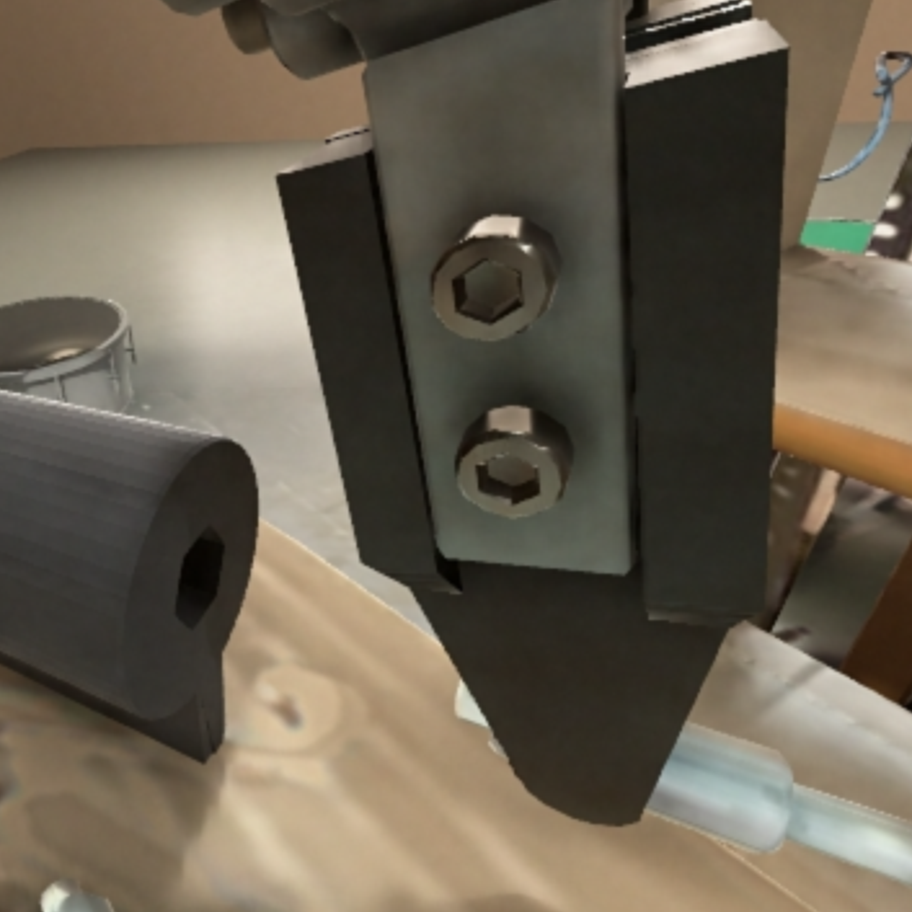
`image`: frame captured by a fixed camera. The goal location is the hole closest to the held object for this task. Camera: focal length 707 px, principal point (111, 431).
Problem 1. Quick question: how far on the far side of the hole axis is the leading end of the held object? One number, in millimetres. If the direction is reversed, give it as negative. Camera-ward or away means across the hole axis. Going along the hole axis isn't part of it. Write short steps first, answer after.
Leading end at (457, 693), hole at (200, 577)
Gap along the axis ≈ 25.4 mm
Pushed straight in, it lands at (222, 610)
Its miss has a component of 29.8 px further from the camera
Scale that way ≈ 3.33 px/mm
Offset = 29.8 / 3.33 = 8.9 mm
Final answer: 8.9
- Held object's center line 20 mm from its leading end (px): (722, 785)
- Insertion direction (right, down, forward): [-0.82, -0.18, 0.54]
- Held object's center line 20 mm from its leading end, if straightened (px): (720, 786)
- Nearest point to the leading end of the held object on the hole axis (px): (458, 662)
